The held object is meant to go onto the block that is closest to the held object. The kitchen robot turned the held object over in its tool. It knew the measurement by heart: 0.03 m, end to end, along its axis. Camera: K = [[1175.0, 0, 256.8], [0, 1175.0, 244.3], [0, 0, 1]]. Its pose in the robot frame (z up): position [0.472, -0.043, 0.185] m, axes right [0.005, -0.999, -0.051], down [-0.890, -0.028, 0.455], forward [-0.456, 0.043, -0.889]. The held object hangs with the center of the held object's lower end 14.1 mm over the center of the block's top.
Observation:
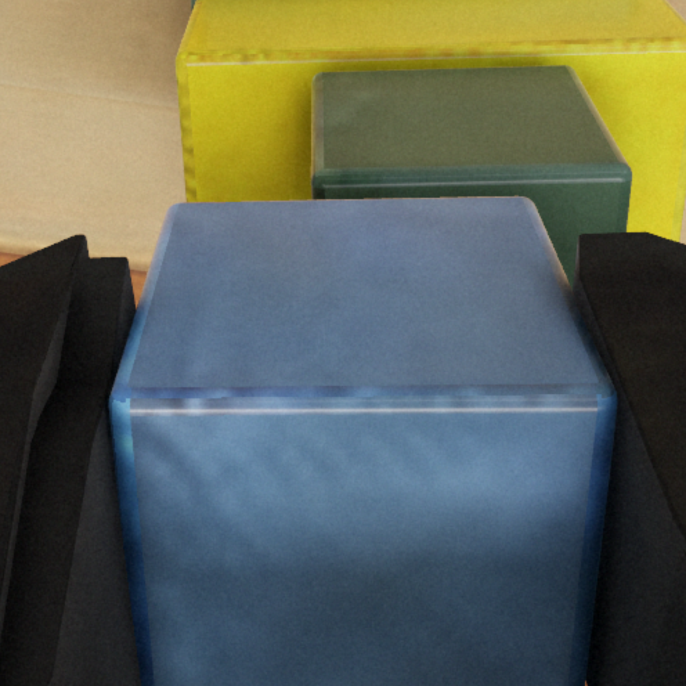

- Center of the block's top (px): (466, 311)
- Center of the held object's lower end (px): (348, 352)
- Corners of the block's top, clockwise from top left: (309, 174), (638, 166), (609, 435), (317, 438)
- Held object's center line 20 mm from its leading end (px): (356, 496)
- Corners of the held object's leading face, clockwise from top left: (165, 196), (534, 191), (512, 492), (185, 492)
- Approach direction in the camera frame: [0.05, -0.46, 0.89]
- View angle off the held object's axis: 30°
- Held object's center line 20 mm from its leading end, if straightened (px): (353, 507)
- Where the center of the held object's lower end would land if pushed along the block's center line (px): (345, 272)

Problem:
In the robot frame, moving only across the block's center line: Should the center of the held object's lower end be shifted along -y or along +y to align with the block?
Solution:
-y

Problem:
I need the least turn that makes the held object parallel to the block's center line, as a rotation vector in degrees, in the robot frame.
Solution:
[0, -3, 0]

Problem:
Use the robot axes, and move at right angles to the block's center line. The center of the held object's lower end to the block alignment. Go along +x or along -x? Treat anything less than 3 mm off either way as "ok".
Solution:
-x

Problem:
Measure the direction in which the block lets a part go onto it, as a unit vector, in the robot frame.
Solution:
[0.00, 0.00, -1.00]

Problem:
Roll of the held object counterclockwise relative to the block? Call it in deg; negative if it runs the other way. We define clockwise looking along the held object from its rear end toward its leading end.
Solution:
-1

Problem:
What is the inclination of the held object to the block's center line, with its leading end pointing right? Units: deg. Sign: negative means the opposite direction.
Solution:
-1

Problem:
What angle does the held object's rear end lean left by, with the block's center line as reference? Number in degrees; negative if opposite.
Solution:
-1

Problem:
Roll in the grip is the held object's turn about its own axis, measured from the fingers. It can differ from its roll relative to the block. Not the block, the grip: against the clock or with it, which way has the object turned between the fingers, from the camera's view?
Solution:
with

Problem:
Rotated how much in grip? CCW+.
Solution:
-2°

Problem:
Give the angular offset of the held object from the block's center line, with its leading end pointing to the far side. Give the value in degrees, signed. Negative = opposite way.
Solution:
+3

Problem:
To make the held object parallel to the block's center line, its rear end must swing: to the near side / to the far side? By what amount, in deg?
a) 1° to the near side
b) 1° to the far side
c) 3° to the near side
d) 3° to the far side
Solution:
d

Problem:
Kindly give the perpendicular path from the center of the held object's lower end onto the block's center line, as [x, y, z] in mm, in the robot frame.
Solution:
[-3.9, -11.7, 0.0]

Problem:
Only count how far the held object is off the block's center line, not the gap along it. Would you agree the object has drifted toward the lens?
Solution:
Yes

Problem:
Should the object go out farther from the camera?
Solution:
Yes
